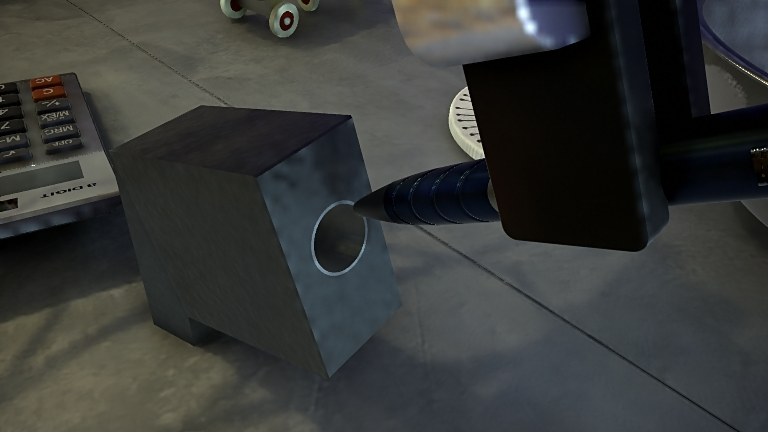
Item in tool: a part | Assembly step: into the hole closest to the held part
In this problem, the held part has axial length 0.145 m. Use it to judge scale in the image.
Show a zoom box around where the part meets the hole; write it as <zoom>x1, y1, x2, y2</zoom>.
<zoom>220, 80, 490, 350</zoom>
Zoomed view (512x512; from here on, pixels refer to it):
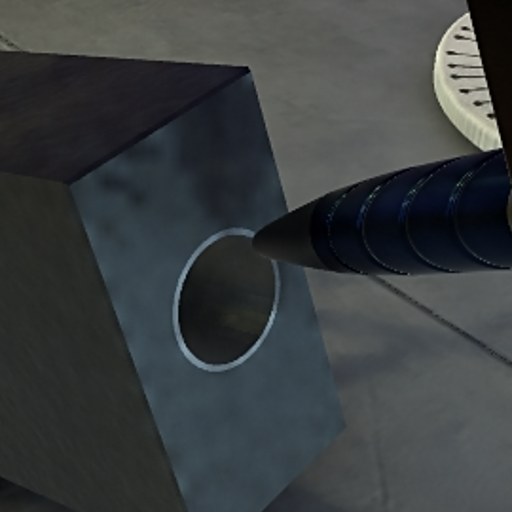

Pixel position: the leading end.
(262, 243)

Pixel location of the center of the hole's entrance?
(228, 299)

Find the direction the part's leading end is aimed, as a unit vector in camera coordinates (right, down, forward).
[-0.62, 0.07, 0.78]

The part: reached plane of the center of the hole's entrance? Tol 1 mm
No

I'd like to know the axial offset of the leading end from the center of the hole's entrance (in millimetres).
8.1 mm

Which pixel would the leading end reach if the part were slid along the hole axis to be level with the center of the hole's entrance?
(212, 233)

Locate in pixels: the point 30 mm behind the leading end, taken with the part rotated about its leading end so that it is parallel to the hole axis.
(489, 287)

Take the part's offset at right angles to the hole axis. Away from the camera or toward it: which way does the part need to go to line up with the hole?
away

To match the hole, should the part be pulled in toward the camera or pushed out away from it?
Pushed out

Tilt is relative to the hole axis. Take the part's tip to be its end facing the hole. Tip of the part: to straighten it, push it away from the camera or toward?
Toward
